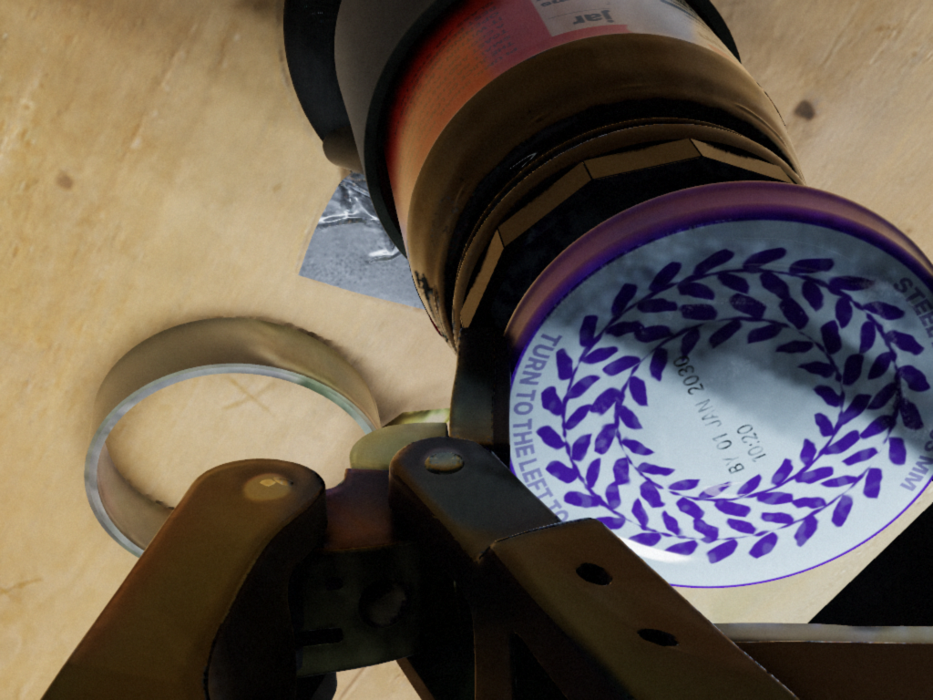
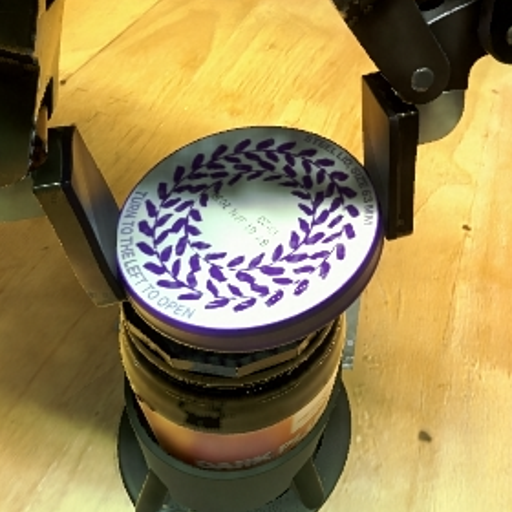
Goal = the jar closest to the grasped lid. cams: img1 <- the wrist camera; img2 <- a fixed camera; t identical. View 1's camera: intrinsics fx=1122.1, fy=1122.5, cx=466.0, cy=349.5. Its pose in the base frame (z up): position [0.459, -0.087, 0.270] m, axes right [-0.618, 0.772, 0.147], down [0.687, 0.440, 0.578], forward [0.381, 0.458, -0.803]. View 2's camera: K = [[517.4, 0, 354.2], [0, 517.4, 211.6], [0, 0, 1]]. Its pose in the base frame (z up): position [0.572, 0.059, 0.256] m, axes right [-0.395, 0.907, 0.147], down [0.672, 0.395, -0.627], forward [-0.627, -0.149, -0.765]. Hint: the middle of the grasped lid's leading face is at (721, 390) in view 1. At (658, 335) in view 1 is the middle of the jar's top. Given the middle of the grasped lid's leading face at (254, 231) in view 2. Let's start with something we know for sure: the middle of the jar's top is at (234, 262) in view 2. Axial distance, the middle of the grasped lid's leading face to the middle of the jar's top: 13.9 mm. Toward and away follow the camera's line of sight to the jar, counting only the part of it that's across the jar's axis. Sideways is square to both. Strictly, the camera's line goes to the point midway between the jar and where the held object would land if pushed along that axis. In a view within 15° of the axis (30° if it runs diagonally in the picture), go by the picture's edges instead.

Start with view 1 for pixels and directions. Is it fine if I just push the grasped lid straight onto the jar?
No. Tilt the grasped lid's rear end 7° to the right and 7° further from the camera, pivoting on its leading end. Move the grasped lid 4 mm to the left and 3 mm nearer to the camera. Then slide it straight on.

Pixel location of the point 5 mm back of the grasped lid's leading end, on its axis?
(727, 410)

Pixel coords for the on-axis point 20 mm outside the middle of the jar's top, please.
(699, 416)

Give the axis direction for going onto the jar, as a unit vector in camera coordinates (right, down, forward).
[-0.15, -0.58, 0.80]

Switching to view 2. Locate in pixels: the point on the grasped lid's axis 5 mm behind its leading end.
(251, 219)

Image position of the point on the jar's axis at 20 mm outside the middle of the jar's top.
(231, 216)

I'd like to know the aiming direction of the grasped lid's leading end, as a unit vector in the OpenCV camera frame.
[0.02, 0.64, 0.77]

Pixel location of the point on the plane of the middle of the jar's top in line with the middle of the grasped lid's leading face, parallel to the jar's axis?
(254, 261)

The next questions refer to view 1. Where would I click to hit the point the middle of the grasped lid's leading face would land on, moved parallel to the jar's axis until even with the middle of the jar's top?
(691, 335)
